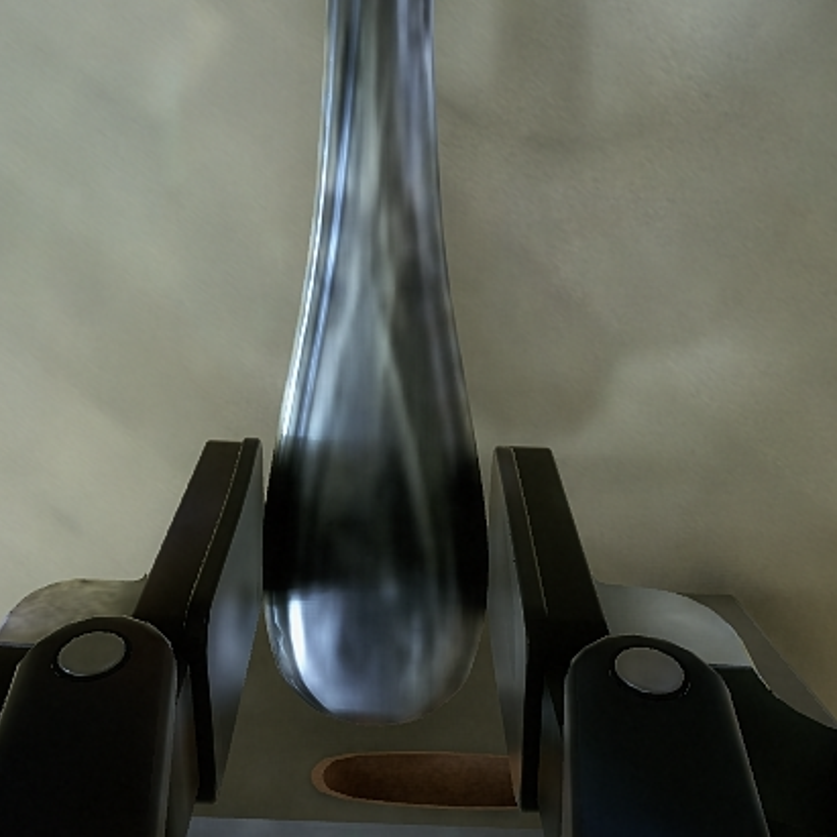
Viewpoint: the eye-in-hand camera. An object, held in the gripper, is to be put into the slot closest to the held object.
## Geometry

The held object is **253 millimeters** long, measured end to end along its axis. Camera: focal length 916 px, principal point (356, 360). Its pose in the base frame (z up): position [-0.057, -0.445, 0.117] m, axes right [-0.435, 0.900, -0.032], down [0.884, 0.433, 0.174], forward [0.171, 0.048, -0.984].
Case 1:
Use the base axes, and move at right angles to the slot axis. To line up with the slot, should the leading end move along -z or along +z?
+z
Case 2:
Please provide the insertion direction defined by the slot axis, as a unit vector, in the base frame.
[0.90, 0.44, 0.00]
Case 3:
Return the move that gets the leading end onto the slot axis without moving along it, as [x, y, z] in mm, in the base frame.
[-4.3, 8.9, 1.6]
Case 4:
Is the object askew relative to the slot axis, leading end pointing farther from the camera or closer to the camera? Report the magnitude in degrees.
3 degrees closer
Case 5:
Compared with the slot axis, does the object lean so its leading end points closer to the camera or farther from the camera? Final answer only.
Closer
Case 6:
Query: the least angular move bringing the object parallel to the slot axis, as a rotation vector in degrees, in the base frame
[-1, 2, 1]
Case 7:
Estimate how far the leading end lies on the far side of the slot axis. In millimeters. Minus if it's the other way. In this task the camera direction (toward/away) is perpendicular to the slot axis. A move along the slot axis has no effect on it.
1
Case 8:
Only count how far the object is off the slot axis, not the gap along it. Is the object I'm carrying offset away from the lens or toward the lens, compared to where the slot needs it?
It's offset away from the lens.
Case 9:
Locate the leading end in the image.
(371, 722)
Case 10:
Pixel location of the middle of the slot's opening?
(449, 779)
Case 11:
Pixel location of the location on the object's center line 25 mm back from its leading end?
(374, 533)
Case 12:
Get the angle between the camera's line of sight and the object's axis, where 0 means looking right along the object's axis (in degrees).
61
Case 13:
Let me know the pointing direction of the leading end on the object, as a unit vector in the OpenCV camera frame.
[-0.01, 0.99, 0.13]
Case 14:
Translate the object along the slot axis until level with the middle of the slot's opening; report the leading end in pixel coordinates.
(371, 769)
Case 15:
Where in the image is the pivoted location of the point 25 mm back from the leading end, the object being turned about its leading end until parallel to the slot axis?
(372, 536)
